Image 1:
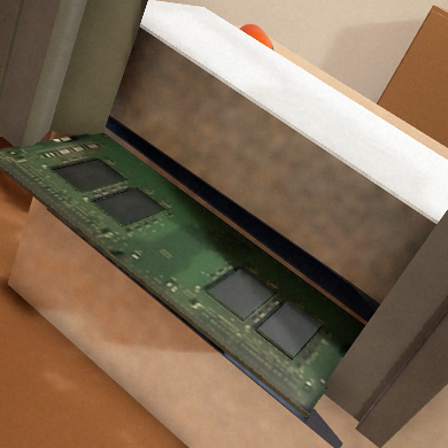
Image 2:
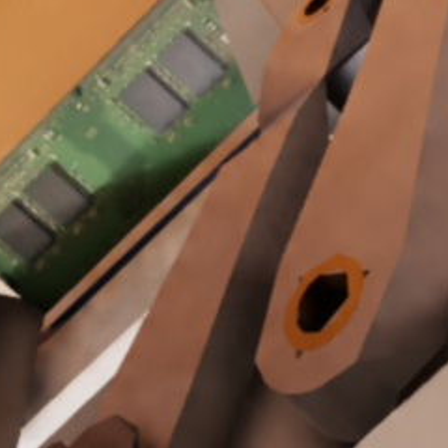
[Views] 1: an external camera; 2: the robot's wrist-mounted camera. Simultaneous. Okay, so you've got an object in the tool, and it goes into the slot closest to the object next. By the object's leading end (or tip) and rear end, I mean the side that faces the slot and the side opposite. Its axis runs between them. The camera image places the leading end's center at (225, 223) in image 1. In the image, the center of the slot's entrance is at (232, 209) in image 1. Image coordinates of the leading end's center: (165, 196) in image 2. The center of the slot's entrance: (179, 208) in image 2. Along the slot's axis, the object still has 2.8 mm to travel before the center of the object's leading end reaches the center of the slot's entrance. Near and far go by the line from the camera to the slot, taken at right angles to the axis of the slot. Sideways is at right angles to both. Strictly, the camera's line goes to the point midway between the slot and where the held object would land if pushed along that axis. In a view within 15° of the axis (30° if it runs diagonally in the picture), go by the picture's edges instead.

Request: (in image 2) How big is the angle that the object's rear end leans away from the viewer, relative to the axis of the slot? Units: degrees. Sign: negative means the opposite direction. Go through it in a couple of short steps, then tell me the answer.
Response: Leading end at (165, 196)
20 mm back along its center line: (92, 130)
If it were straight, that would be at (93, 129)
The difference has a component of 0.1 px away from the viewer
At about 1.17 px/mm, that's 0.1 / 1.17 = 0.1 mm
Its rear end leans asin(0.1 / 20) = 0° that way
So: 0
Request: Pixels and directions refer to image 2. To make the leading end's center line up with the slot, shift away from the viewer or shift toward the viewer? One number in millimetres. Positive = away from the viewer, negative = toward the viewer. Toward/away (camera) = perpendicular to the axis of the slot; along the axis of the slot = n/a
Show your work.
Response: Image 2: leading end at (165, 196), slot at (179, 208)
Image 1: leading end at (225, 223), slot at (232, 209)
Let g be the gap along the axis, d the offset away from image 2's camera, and s the offset downward in image 2
s ≈ 0.2 mm
In image 2 it looks 3.4 mm out along the axis: 0.93 g + 0.37 d = 3.4
In image 1 it looks 2.0 mm across the axis (down is positive): 0.8 d + 0.6 s = 2.0
Solving: g = 2.7 mm, d = 2.3 mm
So: -2.3
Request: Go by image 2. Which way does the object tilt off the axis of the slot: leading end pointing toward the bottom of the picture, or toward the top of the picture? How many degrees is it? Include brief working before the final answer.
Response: Leading end at (165, 196)
20 mm back along its center line: (92, 130)
If it were straight, that would be at (93, 129)
The difference has a component of 1.2 px toward the bottom of the picture
At about 5.3 px/mm, that's 1.2 / 5.3 = 0.2 mm
Its rear end leans asin(0.2 / 20) = 1° that way, so its leading end points toward the top of the picture
So: up, 1°
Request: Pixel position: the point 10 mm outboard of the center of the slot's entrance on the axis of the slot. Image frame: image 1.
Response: (205, 221)
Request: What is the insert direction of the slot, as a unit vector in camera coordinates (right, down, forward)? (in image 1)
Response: [0.44, -0.23, 0.87]
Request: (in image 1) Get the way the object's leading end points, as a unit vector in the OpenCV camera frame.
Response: [0.43, -0.23, 0.87]
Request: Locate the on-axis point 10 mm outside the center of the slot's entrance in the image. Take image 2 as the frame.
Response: (143, 174)
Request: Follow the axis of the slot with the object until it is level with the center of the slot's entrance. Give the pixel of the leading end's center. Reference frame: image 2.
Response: (175, 205)
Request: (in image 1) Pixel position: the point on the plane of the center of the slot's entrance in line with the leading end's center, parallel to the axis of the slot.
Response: (232, 220)
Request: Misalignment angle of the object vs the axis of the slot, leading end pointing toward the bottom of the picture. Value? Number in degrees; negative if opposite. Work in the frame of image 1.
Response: -1
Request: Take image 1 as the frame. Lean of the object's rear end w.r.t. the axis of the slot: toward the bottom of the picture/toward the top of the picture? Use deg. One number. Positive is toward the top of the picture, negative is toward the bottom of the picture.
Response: -1
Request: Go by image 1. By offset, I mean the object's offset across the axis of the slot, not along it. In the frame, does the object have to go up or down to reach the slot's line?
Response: It has to go up in the frame.
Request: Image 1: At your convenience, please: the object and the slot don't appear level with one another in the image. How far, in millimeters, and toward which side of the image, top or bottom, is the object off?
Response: Toward the bottom, 2.0 mm
